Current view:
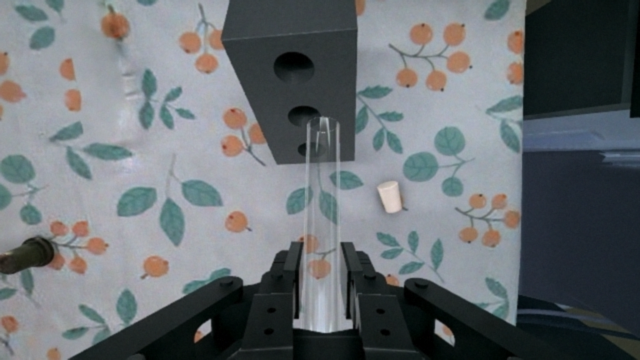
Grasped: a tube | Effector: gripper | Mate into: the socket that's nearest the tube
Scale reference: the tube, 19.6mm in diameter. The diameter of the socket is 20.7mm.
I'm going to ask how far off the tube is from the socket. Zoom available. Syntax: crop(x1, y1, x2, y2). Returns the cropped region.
crop(230, 80, 430, 280)
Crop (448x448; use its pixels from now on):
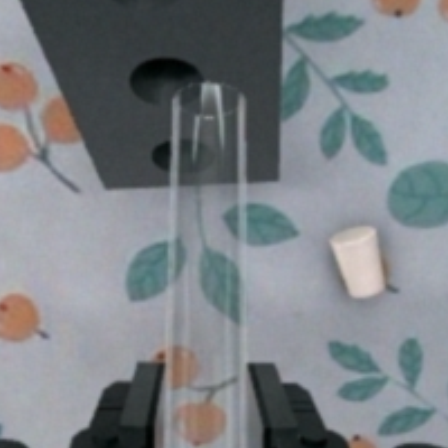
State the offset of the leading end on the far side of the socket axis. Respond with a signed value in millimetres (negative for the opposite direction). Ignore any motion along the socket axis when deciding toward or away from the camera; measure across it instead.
1.3
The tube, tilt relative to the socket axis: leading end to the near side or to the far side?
near side
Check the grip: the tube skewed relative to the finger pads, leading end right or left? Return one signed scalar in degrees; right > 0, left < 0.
0
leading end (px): (208, 100)
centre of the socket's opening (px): (167, 83)
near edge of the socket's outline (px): (166, 57)
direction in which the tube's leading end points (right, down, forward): [0.01, -0.95, 0.31]
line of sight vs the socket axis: 50°
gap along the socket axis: 4.5 mm
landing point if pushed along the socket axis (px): (208, 87)
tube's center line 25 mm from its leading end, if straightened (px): (209, 177)
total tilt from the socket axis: 9°
